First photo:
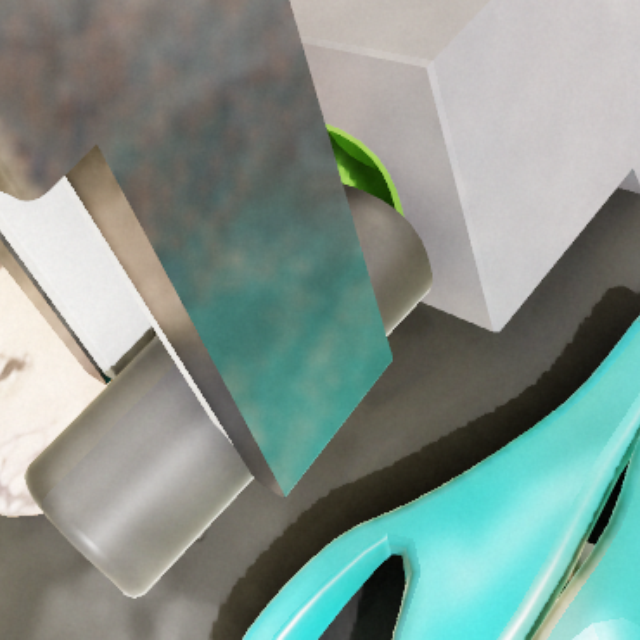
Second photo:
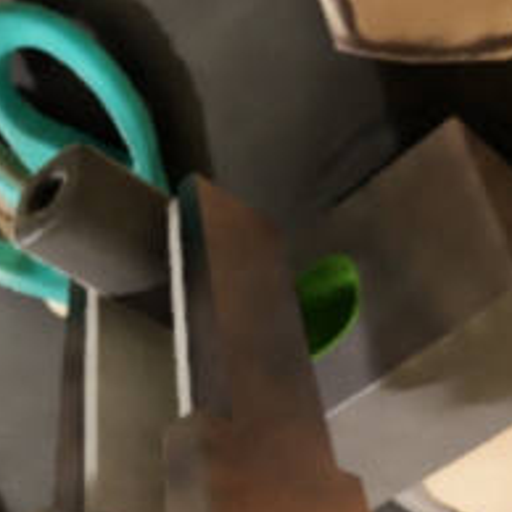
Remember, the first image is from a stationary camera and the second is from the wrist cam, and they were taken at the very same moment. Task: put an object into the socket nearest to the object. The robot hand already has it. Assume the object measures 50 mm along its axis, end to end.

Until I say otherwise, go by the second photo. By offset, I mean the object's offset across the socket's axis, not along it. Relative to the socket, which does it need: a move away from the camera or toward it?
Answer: toward
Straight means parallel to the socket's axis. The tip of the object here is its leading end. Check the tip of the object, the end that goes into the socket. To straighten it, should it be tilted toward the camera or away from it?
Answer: Toward the camera
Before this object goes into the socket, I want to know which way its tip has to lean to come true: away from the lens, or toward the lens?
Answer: Toward the lens
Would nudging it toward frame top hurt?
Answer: No
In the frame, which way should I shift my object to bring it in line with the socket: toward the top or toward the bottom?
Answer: top
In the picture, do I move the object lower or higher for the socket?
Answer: Move it higher in the picture.
